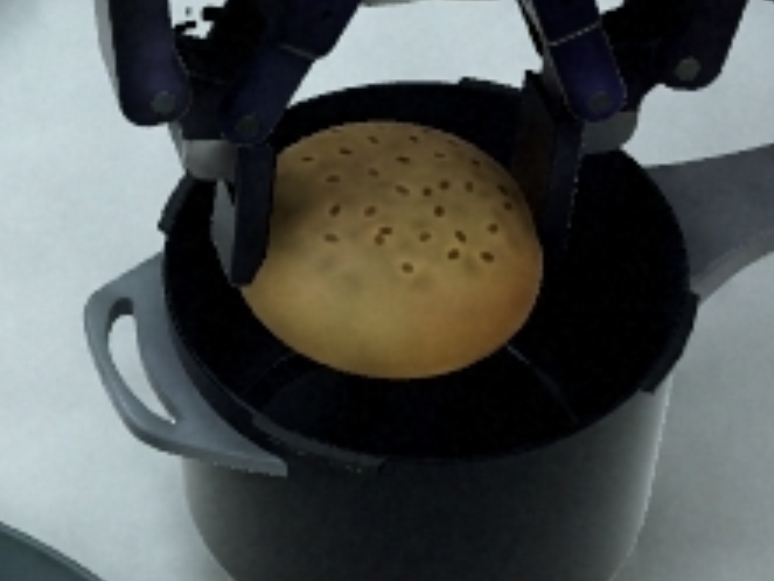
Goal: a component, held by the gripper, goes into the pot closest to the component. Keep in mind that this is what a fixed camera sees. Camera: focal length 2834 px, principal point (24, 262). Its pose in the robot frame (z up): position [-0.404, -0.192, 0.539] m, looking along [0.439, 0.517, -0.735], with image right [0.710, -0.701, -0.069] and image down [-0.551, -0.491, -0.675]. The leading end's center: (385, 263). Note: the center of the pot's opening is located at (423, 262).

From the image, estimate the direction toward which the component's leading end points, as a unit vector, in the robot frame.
[-0.08, 0.06, -1.00]
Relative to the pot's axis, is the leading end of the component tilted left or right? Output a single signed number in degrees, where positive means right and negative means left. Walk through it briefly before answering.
Leading end at (385, 263)
20 mm back along its center line: (397, 198)
If it were straight, that would be at (388, 199)
The difference has a component of 9.2 px right
At about 4.8 px/mm, that's 9.2 / 4.8 = 1.9 mm
Its upper end leans asin(1.9 / 20) = 5° that way, so its leading end points left
Final answer: -5
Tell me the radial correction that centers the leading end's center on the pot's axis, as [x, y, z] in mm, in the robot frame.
[8.4, -3.6, 0.0]
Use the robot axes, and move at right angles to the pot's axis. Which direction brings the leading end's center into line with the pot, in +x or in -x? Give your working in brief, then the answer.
Move right ≈ 8.0 mm, along [0.62, -0.78, 0.00]
Move away from the camera ≈ 4.4 mm, along [0.78, 0.62, 0.00]
x: 8.0 × 0.62 + 4.4 × 0.78 = 8.4 mm
Final answer: +x
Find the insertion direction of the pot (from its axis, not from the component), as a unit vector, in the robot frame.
[0.00, 0.00, -1.00]
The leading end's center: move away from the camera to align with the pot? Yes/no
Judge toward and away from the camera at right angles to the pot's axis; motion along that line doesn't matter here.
yes
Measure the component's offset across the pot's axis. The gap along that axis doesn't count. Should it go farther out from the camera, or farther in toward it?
Farther out from the camera, 4.4 mm.
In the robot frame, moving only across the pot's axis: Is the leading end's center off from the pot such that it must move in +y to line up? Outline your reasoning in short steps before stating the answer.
Move right ≈ 8.0 mm, along [0.62, -0.78, 0.00]
Move away from the camera ≈ 4.4 mm, along [0.78, 0.62, 0.00]
y: 8.0 × -0.78 + 4.4 × 0.62 = -3.5 mm
Final answer: no
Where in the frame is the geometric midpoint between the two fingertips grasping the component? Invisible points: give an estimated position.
(382, 268)
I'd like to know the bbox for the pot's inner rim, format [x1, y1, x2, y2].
[170, 86, 681, 459]
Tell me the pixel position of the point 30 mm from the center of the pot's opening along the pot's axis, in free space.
(428, 166)
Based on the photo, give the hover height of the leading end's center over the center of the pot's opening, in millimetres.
4.0 mm
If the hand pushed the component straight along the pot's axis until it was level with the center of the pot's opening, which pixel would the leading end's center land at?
(385, 276)
